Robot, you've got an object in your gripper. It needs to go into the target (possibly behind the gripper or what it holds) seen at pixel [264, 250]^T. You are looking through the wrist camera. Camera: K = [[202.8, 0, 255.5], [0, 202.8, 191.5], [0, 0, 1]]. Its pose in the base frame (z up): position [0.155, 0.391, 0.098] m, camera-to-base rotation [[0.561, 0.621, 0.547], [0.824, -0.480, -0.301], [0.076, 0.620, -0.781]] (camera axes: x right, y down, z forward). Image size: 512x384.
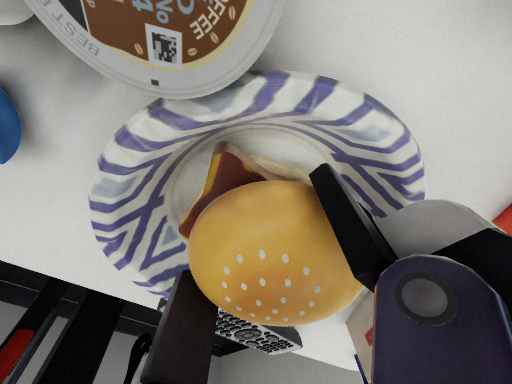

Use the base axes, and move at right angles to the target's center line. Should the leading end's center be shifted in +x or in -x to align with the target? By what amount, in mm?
+x, 5.7 mm
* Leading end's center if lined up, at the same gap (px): [266, 267]
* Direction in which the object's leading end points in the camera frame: [0.07, -0.48, 0.88]

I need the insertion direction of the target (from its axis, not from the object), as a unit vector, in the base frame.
[0.00, 0.00, -1.00]
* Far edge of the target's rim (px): [274, 307]
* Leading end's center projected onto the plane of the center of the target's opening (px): [272, 237]
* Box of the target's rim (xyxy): [109, 111, 407, 309]
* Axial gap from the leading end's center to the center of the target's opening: 8.9 mm

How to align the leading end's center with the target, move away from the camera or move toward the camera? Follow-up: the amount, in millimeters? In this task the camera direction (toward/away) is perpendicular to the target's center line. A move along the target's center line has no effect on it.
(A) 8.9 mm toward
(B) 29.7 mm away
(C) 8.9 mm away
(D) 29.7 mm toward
C
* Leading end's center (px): [275, 254]

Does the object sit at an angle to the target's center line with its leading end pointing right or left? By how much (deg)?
Right, 7 deg

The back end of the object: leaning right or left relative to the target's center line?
Left

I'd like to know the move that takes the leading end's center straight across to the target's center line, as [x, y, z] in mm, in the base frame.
[5.7, -8.4, 0.0]

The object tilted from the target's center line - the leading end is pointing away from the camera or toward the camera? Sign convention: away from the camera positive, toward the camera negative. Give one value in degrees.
+11
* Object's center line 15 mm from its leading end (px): [276, 285]
